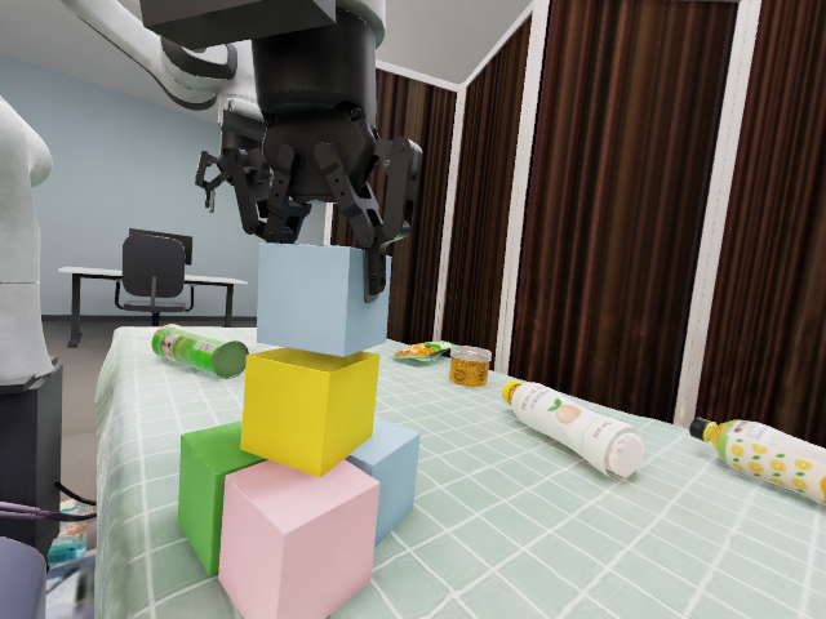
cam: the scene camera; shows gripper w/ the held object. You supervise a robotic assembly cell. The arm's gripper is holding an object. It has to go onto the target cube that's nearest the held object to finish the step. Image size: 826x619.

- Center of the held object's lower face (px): (326, 343)
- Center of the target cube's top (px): (318, 353)
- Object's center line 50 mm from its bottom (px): (329, 277)
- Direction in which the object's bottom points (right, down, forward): [-0.07, 0.99, 0.08]
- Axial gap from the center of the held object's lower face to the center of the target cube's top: 9 mm
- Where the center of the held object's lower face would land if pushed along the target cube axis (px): (325, 354)
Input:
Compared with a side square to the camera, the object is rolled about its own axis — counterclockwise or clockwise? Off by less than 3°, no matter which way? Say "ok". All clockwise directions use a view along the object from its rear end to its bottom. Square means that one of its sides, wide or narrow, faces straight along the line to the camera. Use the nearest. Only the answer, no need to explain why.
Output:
Clockwise
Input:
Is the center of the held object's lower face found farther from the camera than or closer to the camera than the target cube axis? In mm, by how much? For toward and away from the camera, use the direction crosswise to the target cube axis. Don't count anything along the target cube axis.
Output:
Unclear from this view: somewhere between 17 mm closer and 1 mm farther. I'd look again from closer, or from another side.
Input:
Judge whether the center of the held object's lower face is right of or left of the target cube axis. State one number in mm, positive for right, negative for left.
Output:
5
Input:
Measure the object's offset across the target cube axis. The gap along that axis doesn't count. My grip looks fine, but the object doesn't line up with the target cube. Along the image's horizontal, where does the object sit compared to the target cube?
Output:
To the right of it.
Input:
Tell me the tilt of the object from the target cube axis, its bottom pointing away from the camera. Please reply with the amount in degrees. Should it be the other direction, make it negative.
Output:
-0.4
